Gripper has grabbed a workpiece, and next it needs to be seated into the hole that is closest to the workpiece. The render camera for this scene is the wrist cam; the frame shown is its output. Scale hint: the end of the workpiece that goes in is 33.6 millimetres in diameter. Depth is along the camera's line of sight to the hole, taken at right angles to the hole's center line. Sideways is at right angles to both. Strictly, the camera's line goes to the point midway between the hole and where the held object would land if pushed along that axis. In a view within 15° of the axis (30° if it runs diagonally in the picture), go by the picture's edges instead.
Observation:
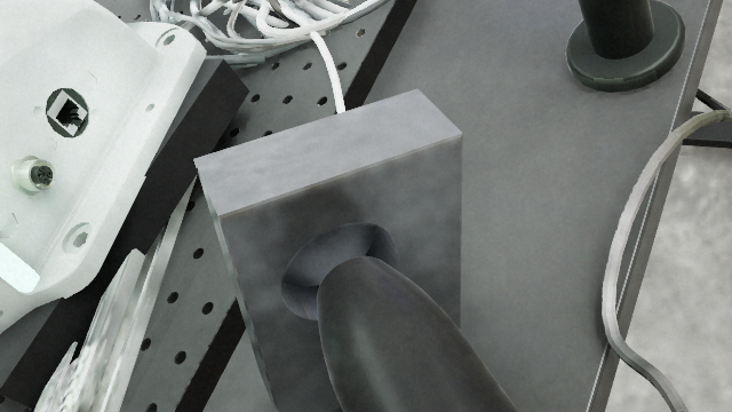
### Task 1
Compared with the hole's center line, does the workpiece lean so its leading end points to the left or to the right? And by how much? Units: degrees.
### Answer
1° right
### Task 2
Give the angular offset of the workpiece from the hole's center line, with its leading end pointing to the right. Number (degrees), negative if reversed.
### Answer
+1
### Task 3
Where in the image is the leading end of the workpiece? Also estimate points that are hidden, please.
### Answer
(352, 285)
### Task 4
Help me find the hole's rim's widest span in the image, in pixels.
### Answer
126
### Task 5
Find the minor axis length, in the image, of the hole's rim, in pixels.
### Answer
84
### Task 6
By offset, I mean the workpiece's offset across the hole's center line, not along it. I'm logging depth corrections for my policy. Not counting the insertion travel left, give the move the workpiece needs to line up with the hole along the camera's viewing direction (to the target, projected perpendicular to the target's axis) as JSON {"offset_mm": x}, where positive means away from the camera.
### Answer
{"offset_mm": -6.6}
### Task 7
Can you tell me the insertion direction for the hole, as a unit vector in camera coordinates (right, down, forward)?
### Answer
[-0.40, -0.57, 0.71]
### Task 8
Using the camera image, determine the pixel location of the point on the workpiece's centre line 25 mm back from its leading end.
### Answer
(384, 339)
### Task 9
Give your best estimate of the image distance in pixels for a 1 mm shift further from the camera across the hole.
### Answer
2.1
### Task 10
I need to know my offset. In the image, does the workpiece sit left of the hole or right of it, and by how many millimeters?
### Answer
Right of it, 1.2 mm
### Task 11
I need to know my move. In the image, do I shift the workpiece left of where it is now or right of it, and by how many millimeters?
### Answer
Left of it, 1.2 mm
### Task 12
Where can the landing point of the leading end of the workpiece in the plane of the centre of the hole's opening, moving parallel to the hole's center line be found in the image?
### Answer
(351, 283)
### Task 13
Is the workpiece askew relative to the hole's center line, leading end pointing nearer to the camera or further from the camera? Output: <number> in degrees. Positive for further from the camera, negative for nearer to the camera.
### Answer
+3
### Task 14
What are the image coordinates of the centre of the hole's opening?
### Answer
(341, 273)
